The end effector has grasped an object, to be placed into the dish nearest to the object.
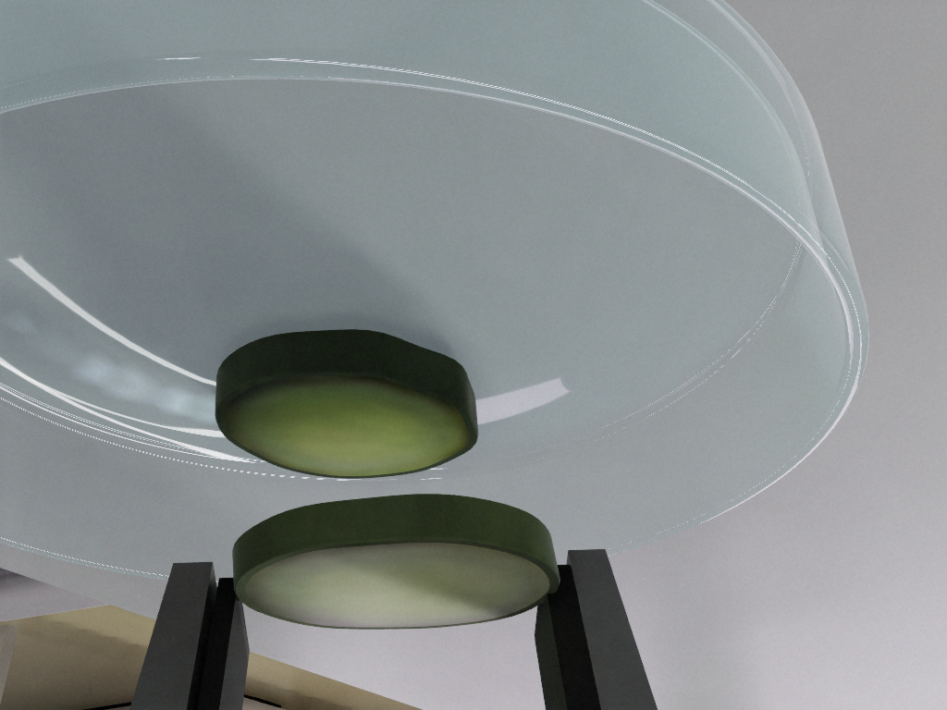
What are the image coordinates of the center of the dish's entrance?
(337, 443)
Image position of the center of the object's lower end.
(393, 551)
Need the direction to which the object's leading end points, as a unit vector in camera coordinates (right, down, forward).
[-0.05, -0.87, 0.49]
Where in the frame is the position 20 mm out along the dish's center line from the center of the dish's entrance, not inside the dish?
(330, 653)
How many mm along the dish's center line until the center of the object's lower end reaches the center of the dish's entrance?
7 mm
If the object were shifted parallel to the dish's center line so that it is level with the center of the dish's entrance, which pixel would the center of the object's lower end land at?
(393, 490)
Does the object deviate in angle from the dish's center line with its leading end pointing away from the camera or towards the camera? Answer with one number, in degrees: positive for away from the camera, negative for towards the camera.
0
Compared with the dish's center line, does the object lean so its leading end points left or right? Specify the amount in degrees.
0°
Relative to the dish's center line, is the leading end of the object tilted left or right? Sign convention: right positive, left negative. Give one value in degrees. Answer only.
0
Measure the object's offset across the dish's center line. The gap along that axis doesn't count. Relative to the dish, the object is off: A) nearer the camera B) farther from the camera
B
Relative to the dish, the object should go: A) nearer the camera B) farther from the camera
A
